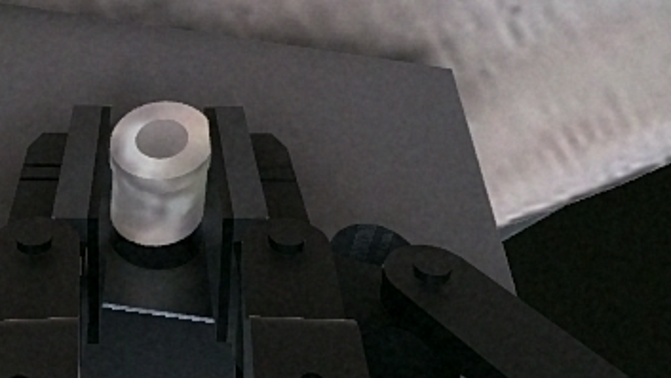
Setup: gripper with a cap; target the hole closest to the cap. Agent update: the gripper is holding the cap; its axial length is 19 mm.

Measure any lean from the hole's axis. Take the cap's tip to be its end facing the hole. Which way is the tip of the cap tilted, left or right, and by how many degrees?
Right, 3 degrees
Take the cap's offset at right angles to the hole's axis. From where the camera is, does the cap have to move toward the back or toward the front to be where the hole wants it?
back
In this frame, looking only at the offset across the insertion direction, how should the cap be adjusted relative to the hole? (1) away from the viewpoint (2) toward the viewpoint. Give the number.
1
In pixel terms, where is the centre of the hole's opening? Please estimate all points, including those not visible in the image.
(156, 229)
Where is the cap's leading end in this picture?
(155, 213)
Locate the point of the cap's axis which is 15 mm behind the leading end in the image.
(159, 152)
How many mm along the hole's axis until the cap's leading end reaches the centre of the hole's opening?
8 mm
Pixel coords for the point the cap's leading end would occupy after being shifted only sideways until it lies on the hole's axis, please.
(160, 198)
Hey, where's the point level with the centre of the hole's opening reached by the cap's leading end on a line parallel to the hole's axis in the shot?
(150, 245)
